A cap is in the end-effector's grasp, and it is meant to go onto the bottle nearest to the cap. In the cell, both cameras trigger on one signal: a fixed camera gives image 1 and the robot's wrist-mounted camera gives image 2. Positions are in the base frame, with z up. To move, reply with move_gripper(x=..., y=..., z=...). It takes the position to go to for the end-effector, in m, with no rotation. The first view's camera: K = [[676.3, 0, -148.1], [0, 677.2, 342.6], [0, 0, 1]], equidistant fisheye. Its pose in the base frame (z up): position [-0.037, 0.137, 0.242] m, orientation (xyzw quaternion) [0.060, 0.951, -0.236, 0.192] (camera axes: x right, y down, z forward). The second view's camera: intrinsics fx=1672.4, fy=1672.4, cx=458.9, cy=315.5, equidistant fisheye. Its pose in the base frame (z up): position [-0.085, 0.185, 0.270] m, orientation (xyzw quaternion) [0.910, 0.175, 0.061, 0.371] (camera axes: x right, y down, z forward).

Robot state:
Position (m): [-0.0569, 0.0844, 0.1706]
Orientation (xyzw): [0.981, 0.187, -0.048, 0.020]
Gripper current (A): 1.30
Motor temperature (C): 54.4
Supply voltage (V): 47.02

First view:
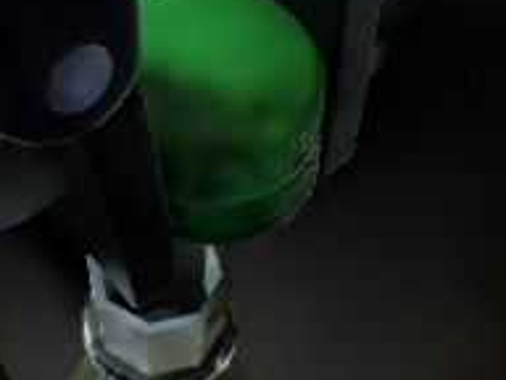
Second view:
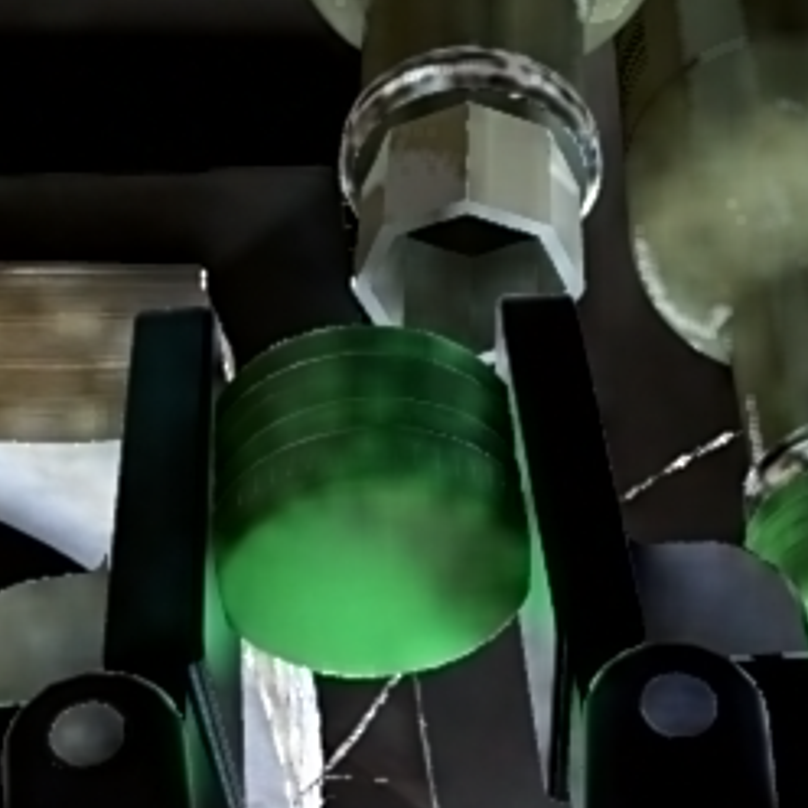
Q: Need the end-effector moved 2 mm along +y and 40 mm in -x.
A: move_gripper(x=-0.0969, y=0.0864, z=0.1706)
